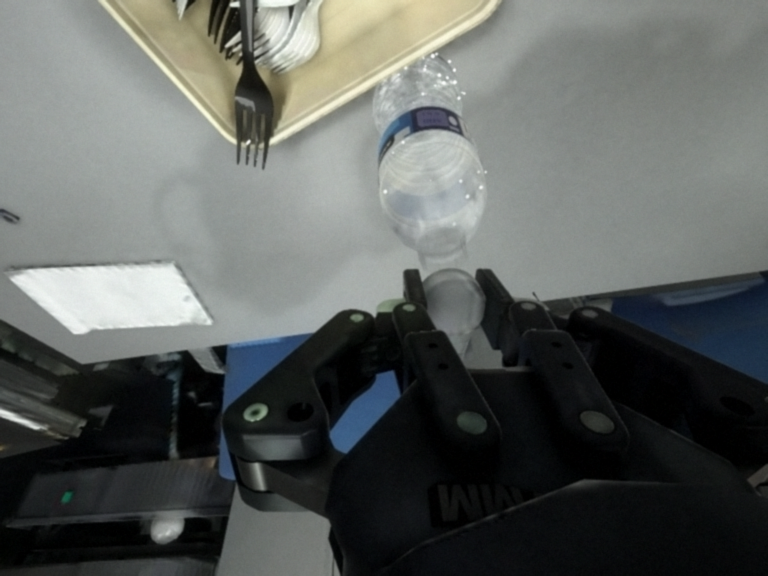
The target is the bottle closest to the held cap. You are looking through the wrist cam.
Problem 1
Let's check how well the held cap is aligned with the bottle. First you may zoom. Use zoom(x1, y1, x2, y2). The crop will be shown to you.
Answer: zoom(370, 220, 510, 360)
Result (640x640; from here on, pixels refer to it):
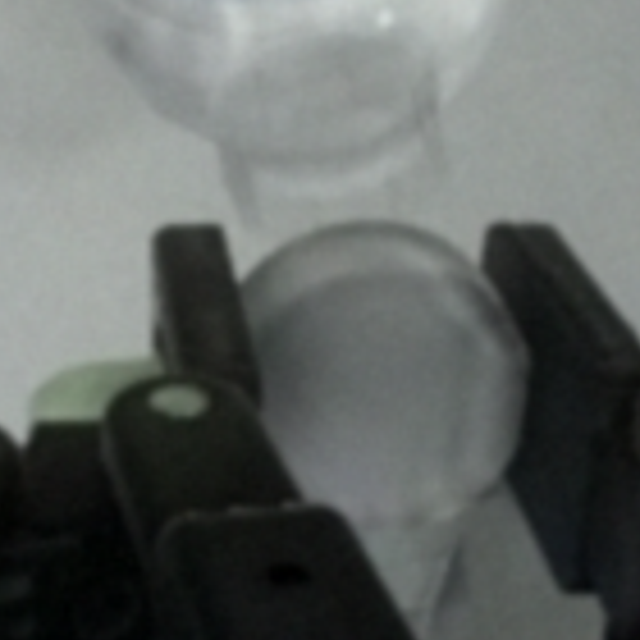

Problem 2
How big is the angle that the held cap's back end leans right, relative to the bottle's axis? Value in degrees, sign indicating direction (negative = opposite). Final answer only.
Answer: 6

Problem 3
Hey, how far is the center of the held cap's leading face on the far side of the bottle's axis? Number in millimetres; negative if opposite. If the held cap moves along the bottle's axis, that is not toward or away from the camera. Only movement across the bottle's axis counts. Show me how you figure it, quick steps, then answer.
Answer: Leading end at (356, 351), bottle at (336, 177)
Gap along the axis ≈ 20.2 mm
Pushed straight on, it lands at (331, 206)
Its miss has a component of 28.5 px farther from the camera
Scale that way ≈ 6.35 px/mm
Offset = 28.5 / 6.35 = 4.5 mm
Answer: 4.5

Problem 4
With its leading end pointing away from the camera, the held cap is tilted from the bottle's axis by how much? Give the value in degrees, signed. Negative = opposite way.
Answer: 24
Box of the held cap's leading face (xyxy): [210, 215, 502, 478]
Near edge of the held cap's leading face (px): (326, 220)
